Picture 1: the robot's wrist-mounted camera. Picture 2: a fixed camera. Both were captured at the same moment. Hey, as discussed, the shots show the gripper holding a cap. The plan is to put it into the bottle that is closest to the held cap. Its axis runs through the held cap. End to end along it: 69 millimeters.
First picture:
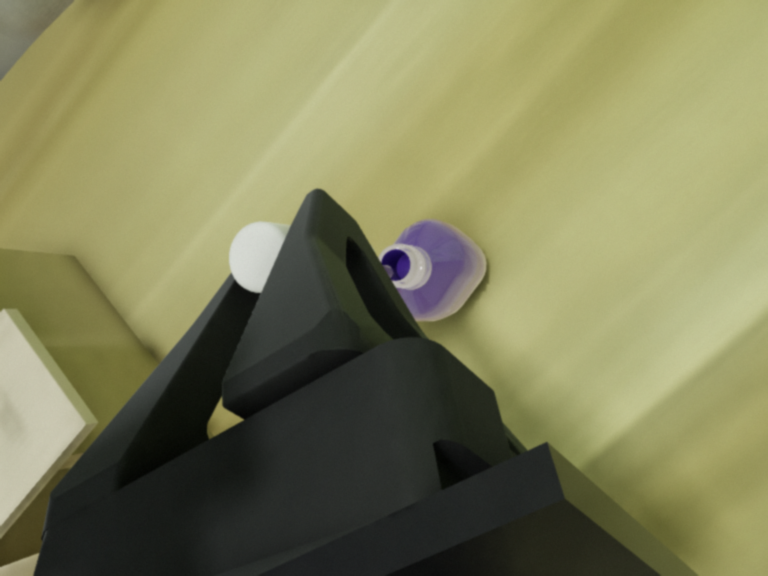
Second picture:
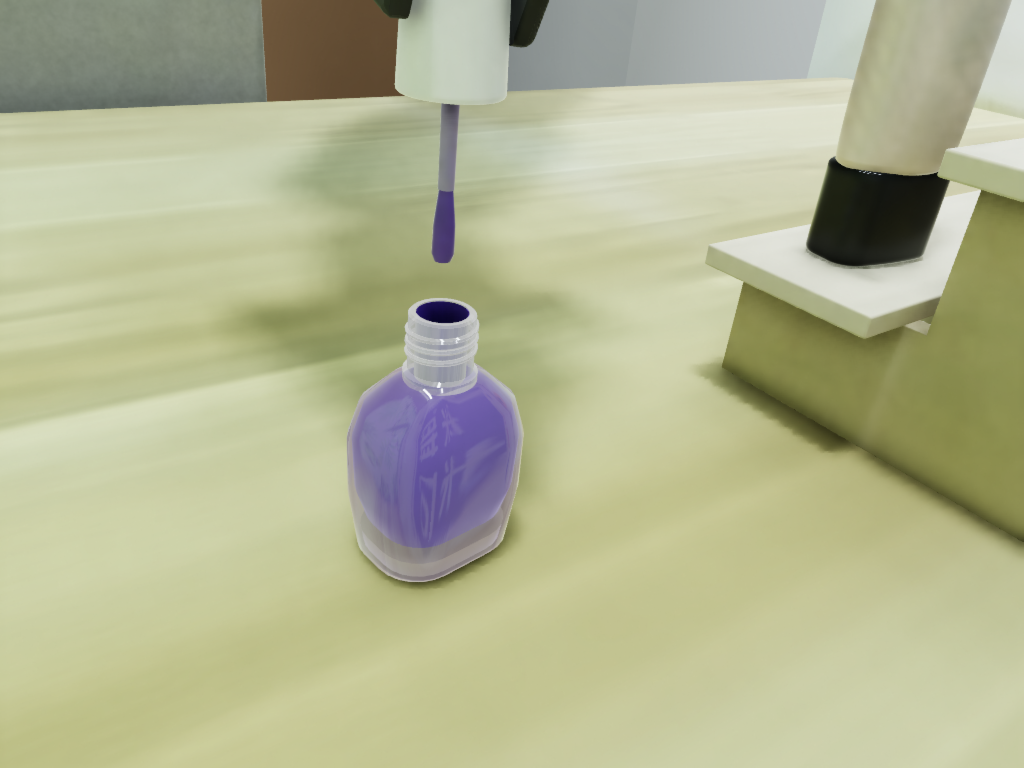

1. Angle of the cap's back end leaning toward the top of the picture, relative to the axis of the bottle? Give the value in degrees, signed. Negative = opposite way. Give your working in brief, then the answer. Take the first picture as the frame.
Leading end at (388, 272)
50 mm back along its center line: (302, 262)
If it were straight, that would be at (303, 260)
The difference has a component of 2.3 px toward the bottom of the picture
At about 4.57 px/mm, that's 2.3 / 4.57 = 0.5 mm
Its back end leans asin(0.5 / 50) = 1° that way, so its leading end points toward the top of the picture
=> -1
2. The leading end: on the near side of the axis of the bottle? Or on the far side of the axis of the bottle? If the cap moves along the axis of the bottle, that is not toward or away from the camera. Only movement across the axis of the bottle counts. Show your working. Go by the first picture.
The first picture: leading end at (388, 272), bottle at (395, 264)
The second picture: leading end at (442, 260), bottle at (442, 311)
Let g be the gap along the axis, d the offset away from the first picture's camera, and s the offset downward in the first picture
s ≈ 2.5 mm
In the first picture it looks 1.5 mm out along the axis: 0.37 g + 0.93 d - 0.01 s = 1.5
In the second picture it looks 8.7 mm out along the axis: 0.91 g - 0.16 d + 0.39 s = 8.7
Solving: g = 8.2 mm, d = -1.6 mm
=> Near side
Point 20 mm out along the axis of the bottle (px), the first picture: (368, 260)
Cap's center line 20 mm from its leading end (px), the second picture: (448, 142)
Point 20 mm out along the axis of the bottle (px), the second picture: (448, 199)
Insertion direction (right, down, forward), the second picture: [-0.09, 0.86, 0.50]
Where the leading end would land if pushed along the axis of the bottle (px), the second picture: (440, 304)
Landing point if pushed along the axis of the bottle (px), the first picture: (398, 274)
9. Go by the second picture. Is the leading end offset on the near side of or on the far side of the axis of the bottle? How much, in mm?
2.9 mm to the far side
